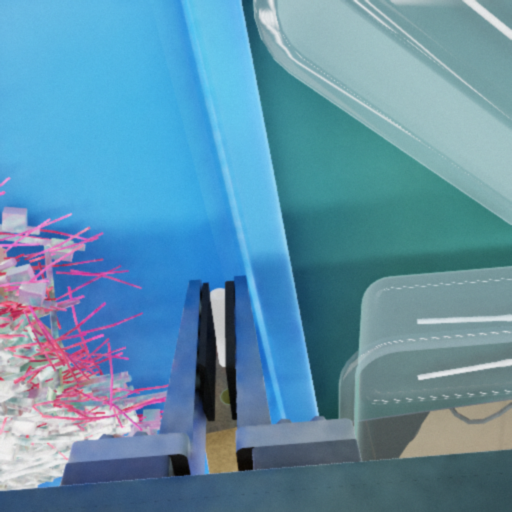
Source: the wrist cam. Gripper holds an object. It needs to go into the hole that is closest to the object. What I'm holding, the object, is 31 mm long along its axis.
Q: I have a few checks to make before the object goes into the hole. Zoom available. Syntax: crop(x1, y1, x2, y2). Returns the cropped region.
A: crop(140, 260, 340, 460)
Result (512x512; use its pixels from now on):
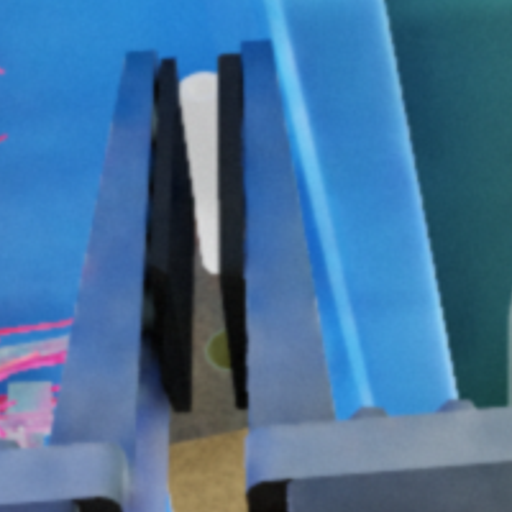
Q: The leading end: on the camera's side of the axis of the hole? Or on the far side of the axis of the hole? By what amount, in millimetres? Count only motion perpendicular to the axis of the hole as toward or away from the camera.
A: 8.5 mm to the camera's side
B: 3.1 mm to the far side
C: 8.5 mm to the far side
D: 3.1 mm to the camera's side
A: D
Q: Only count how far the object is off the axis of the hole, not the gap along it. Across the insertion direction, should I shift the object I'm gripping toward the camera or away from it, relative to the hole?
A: I should shift it away from the camera.
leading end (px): (224, 258)
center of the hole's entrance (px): (233, 348)
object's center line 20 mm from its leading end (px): (210, 151)
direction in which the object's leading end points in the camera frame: [0.07, 0.82, 0.56]
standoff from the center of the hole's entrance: 21.5 mm
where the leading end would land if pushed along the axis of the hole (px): (236, 363)
